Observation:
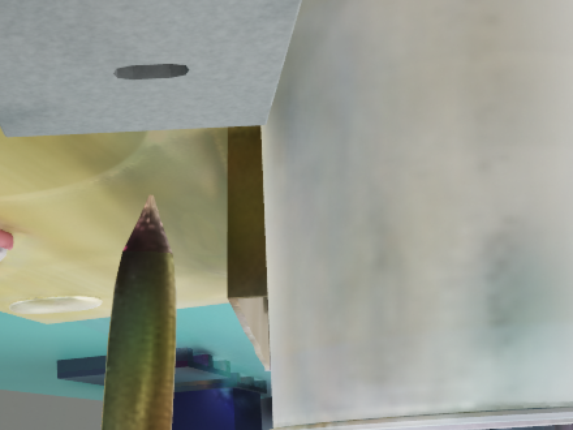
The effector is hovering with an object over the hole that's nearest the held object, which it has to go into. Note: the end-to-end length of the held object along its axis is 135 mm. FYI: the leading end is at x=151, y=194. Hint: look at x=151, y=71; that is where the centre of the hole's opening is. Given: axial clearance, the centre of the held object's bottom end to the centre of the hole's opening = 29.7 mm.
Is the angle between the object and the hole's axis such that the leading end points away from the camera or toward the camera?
away
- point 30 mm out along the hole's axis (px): x=157, y=196
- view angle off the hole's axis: 64°
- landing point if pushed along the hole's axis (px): x=145, y=71
